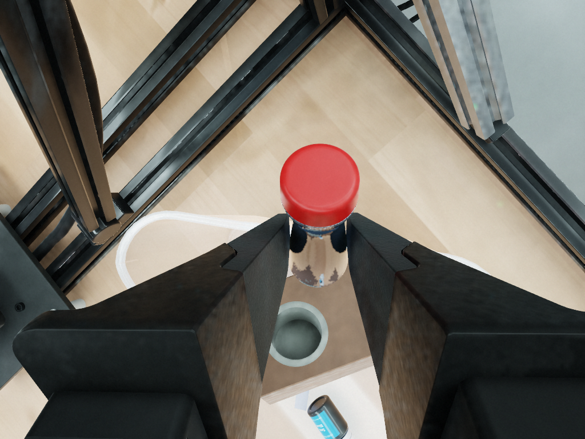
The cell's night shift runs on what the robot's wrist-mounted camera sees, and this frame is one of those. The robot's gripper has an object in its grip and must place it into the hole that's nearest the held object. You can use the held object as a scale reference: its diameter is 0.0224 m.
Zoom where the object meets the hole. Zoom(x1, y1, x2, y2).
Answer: zoom(150, 60, 510, 420)
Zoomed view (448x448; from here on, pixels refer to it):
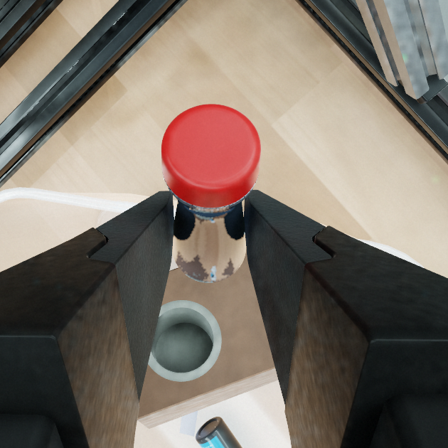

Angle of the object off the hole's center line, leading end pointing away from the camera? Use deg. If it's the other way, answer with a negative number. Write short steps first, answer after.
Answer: Leading end at (208, 247)
50 mm back along its center line: (210, 174)
If it were straight, that would be at (204, 143)
The difference has a component of 30.4 px toward the camera
At about 3.9 px/mm, that's 30.4 / 3.9 = 7.8 mm
Its rear end leans asin(7.8 / 50) = 9° that way, so its leading end points away from the camera
Answer: 9

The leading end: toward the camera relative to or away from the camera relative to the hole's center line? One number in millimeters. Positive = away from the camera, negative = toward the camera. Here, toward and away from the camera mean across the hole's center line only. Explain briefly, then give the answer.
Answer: Leading end at (208, 247), hole at (181, 338)
Gap along the axis ≈ 67.1 mm
Pushed straight in, it lands at (211, 315)
Its miss has a component of 19.2 px away from the camera
Scale that way ≈ 2.35 px/mm
Offset = 19.2 / 2.35 = 8.2 mm
Answer: 8.2

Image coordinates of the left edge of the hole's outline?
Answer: (149, 343)

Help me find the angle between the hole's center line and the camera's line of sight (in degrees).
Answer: 15°

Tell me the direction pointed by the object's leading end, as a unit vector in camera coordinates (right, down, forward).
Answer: [0.06, 0.39, 0.92]

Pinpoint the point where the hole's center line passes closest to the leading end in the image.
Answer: (165, 278)
